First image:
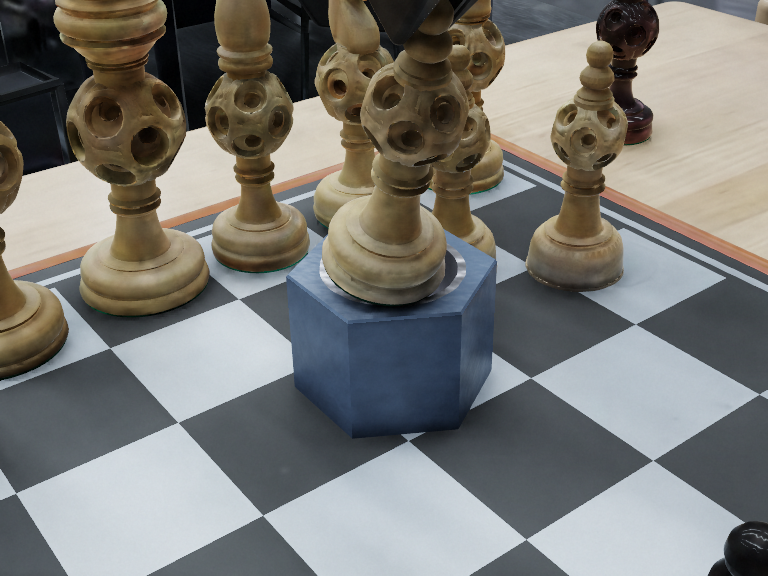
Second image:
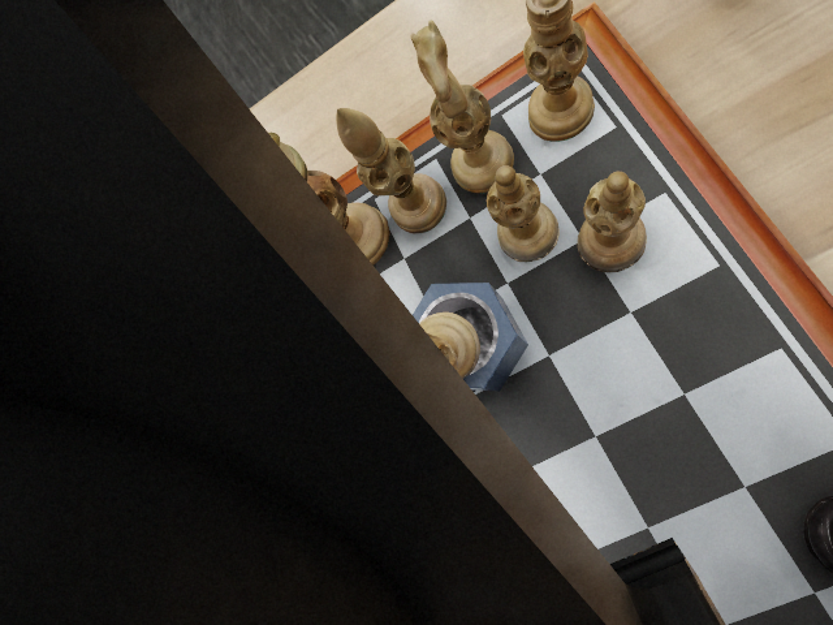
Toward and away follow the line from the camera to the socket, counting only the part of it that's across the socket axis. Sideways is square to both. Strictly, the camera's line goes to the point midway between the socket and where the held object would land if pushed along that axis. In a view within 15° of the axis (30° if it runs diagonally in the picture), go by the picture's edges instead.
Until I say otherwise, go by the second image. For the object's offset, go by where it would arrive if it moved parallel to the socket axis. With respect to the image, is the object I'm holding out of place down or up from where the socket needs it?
down
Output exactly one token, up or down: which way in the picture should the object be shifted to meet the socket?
up
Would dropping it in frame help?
No
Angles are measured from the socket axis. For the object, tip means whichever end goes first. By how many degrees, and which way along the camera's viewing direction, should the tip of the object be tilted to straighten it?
12.2° toward the camera
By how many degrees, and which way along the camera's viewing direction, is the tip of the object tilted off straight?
12.2° away from the camera
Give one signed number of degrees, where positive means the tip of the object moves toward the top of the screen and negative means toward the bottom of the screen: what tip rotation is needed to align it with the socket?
-10.3
